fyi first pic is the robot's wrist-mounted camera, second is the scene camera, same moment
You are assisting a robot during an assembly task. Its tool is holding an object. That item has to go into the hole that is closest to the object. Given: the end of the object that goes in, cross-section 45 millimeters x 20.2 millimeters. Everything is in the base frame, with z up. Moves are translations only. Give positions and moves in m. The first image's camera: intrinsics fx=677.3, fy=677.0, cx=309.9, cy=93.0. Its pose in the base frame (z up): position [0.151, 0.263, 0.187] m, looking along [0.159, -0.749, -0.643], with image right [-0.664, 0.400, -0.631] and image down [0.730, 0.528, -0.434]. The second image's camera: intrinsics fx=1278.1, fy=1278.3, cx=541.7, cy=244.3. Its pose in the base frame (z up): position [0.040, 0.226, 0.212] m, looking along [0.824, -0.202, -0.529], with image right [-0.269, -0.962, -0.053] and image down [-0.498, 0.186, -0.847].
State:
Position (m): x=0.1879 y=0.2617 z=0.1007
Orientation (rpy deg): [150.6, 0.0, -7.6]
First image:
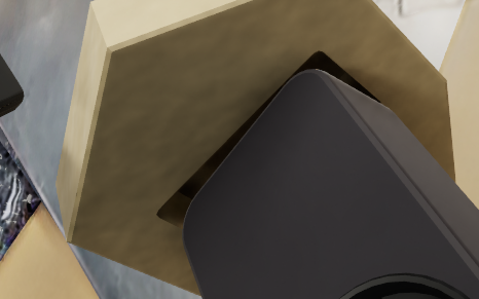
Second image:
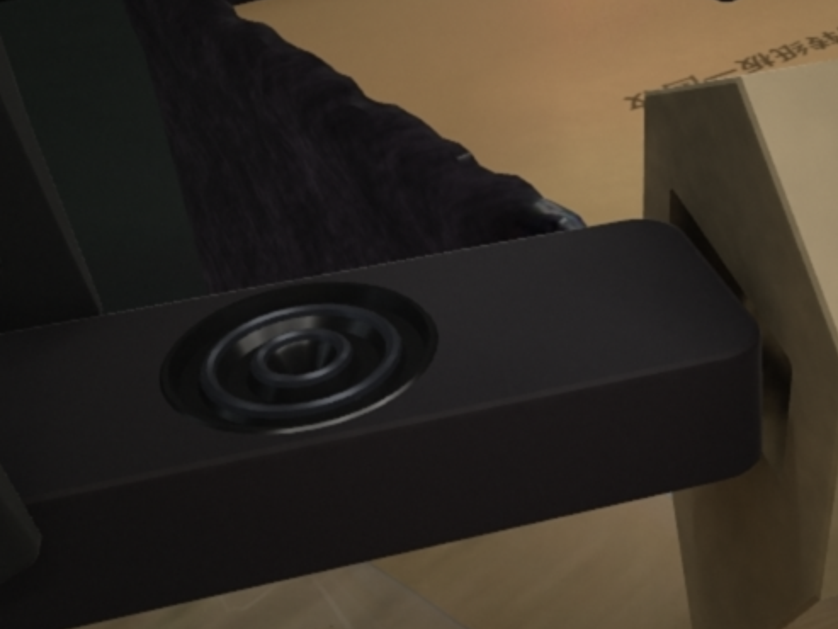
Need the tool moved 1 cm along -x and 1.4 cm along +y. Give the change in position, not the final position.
x=-0.0100 y=0.0140 z=0.0000

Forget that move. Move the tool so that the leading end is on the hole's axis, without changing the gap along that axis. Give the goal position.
x=0.1889 y=0.2617 z=0.1005
